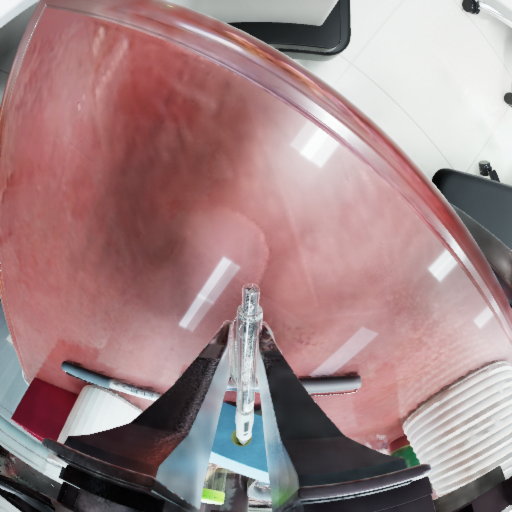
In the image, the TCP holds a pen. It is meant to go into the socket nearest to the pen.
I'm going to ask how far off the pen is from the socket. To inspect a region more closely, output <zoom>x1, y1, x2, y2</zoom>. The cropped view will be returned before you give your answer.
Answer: <zoom>180, 400, 280, 500</zoom>
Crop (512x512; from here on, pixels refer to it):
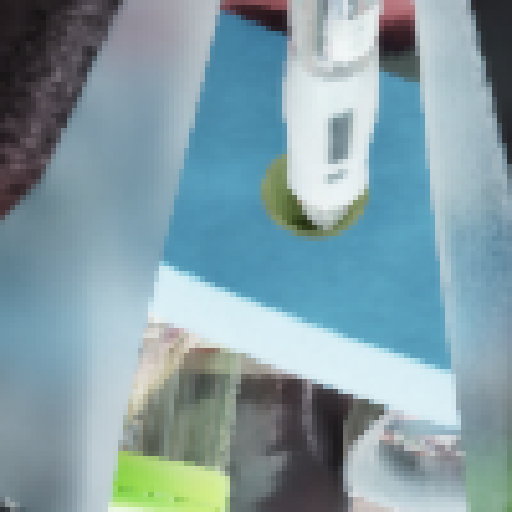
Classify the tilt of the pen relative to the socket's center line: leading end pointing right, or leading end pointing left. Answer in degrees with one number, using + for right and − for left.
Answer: 1
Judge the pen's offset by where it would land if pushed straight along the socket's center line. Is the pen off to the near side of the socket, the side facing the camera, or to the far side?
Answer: near
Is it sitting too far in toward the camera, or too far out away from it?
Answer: Too far in toward the camera
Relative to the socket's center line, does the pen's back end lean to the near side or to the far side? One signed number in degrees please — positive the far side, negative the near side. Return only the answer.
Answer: 4
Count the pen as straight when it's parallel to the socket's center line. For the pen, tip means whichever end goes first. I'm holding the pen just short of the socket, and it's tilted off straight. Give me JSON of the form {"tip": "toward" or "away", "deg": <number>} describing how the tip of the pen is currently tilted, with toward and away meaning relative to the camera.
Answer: {"tip": "toward", "deg": 4}
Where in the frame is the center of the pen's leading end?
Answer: (324, 219)
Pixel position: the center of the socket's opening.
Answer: (314, 191)
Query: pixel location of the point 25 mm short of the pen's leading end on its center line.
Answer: (327, 155)
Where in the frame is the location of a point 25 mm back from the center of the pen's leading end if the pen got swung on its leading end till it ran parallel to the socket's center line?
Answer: (329, 167)
